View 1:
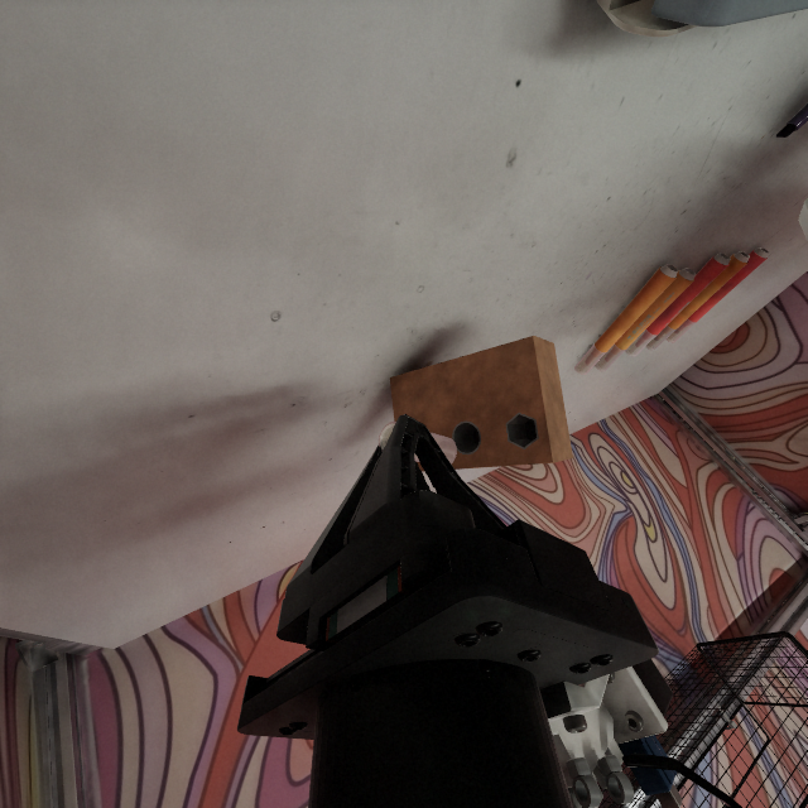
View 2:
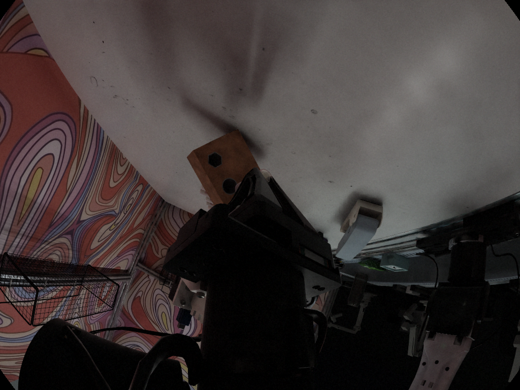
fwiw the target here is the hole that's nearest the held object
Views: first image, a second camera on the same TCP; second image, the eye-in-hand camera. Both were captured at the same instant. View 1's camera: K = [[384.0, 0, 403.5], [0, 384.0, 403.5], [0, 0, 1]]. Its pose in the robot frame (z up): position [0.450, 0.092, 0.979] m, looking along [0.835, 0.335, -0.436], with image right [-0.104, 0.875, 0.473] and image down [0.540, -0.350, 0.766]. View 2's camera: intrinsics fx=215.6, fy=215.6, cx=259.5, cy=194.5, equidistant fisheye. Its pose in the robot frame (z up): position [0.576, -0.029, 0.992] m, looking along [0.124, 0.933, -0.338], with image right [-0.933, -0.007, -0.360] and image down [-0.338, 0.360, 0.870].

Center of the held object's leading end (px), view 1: x=445, y=452
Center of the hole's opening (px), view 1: x=466, y=437
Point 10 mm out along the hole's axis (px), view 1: x=456, y=438
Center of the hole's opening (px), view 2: x=229, y=186
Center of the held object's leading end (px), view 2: x=241, y=190
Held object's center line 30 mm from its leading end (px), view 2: x=261, y=179
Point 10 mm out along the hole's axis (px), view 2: x=233, y=184
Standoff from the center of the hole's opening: 31 mm
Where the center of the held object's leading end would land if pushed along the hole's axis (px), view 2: x=228, y=194
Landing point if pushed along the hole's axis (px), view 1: x=477, y=448
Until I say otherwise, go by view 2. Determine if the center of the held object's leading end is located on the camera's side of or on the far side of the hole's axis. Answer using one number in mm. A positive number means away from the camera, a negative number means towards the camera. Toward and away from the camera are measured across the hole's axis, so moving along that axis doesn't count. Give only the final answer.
-5
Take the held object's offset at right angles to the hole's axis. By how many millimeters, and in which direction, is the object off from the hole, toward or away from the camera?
5 mm toward the camera
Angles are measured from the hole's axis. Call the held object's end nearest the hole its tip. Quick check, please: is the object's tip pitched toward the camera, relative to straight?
Yes
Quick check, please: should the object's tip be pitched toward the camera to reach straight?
No
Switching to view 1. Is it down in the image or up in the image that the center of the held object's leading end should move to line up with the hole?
Up
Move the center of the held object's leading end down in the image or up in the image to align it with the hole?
Up
